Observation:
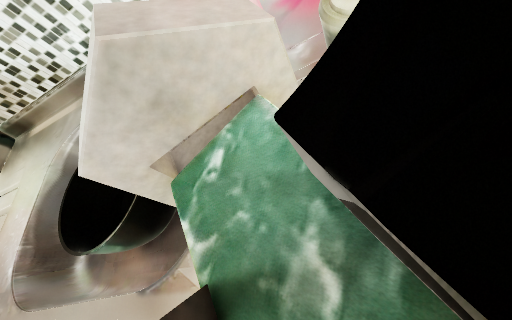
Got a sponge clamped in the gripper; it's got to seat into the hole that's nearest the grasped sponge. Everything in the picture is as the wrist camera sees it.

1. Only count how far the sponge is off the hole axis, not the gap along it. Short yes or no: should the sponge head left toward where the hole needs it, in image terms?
Yes
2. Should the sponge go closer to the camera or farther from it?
Closer
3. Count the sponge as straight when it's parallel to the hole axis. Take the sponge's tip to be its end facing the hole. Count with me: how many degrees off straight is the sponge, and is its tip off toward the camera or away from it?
7.4 degrees, away from the camera.
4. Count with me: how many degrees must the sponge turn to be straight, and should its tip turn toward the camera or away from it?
7.4 degrees, toward the camera.
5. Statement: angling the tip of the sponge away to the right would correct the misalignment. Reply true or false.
true
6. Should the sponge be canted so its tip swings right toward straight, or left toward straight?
Right
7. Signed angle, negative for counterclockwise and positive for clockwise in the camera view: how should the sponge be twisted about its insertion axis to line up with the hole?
5.9°
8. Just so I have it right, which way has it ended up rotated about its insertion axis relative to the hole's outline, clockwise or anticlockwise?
Anticlockwise
